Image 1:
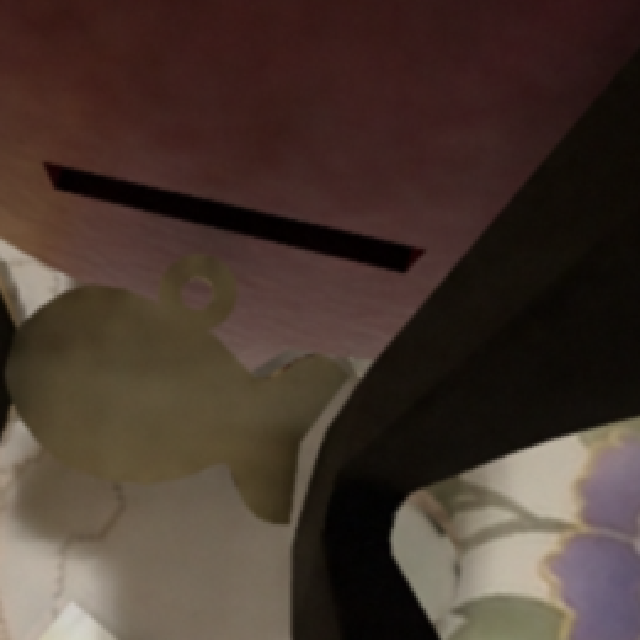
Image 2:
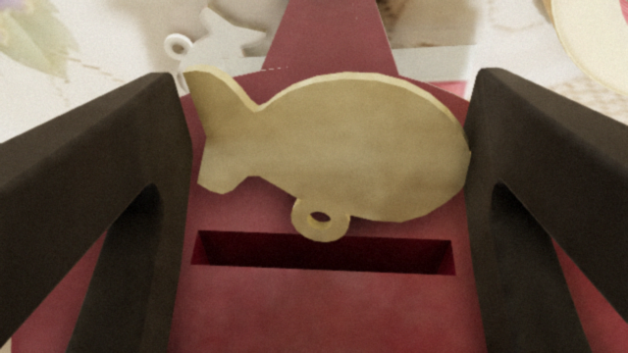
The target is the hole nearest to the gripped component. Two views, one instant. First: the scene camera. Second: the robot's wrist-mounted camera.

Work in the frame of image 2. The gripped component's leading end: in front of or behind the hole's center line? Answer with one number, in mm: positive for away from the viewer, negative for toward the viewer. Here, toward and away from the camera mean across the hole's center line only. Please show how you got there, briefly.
Image 2: leading end at (319, 237), hole at (323, 252)
Image 1: leading end at (208, 256), hole at (217, 215)
Let g be the gap along the axis, d the offset away from image 2's camera, and s the offset to the right in image 2
s ≈ -0.6 mm
In image 2 it looks 2.4 mm out along the axis: 0.49 g + 0.87 d + 0.01 s = 2.4
In image 1 it looks 4.7 mm out along the axis: 0.9 g + 0.43 d + 0.05 s = 4.7
Solving: g = 5.4 mm, d = -0.3 mm
Final answer: -0.3
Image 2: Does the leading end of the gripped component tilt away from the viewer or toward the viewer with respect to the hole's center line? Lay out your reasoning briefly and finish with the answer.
If it were straight, the gripped component would be seen about 31° from end-on
It's seen about 45° from end-on
Its tail end leans 45 - 31 = 14° away from the viewer, so its leading end points toward the viewer
Final answer: Toward
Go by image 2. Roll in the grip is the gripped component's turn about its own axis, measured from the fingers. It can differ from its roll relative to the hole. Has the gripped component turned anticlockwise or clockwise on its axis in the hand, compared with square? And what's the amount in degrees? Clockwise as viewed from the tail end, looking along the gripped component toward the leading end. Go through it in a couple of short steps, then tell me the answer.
Across its leading end, its midline runs from (300, 234) to (339, 240)
Square in the fingers, that would run from (299, 237) to (340, 238)
So it's rolled about 10° clockwise
Final answer: Clockwise, 10°
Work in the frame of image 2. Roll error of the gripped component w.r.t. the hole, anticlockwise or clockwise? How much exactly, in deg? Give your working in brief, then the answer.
Across its leading end, its midline runs from (300, 234) to (339, 240)
Matched to the hole, that would run from (299, 236) to (340, 238)
So it's rolled about 9° clockwise
Final answer: Clockwise, 9°
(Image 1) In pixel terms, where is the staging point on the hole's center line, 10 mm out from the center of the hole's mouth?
(191, 291)
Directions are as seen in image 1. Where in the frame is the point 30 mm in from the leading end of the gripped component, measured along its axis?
(135, 486)
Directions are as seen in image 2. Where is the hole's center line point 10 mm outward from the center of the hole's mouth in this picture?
(324, 221)
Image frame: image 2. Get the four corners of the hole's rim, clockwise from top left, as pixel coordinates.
(197, 229), (451, 240), (456, 275), (190, 264)
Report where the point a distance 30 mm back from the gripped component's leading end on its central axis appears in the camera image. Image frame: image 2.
(324, 72)
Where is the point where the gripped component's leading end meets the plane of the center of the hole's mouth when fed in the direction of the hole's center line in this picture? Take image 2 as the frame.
(319, 253)
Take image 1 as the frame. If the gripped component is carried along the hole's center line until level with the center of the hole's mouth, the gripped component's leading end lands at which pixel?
(222, 215)
